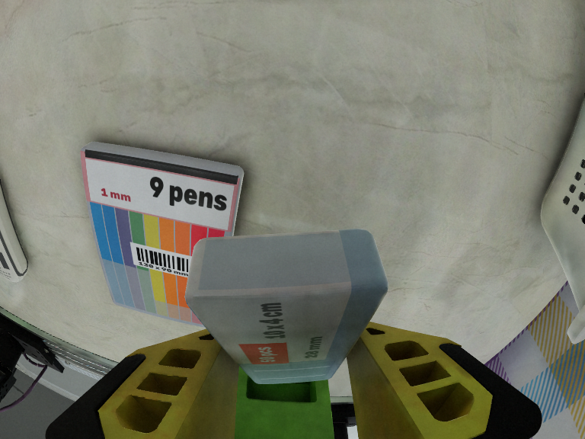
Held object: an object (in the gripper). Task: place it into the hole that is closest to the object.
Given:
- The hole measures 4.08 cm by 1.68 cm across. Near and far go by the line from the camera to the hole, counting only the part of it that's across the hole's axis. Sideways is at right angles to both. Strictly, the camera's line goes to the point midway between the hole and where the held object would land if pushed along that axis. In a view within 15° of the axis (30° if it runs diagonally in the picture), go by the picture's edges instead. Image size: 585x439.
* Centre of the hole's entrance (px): (282, 388)
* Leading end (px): (292, 370)
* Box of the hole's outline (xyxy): [245, 372, 317, 402]
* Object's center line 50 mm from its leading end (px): (290, 342)
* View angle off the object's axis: 11°
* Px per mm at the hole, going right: 1.7
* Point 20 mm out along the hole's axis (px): (290, 375)
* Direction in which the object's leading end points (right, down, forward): [0.02, 0.69, 0.73]
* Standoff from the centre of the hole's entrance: 24.8 mm
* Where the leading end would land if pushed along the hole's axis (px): (282, 386)
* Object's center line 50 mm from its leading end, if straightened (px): (325, 315)
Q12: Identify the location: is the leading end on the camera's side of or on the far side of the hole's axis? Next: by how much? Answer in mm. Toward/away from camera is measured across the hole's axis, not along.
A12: Far side, 1.2 mm
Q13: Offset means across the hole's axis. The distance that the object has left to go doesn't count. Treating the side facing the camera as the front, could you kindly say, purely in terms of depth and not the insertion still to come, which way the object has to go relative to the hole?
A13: Toward the front
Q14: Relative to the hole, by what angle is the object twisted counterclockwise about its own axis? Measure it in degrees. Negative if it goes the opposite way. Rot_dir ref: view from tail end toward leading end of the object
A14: 4
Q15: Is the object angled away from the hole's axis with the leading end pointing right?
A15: Yes
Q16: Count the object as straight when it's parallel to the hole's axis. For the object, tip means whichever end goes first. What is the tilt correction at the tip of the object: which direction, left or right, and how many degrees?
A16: Left, 6°
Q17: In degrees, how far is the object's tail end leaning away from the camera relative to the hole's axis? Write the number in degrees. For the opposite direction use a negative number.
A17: -19
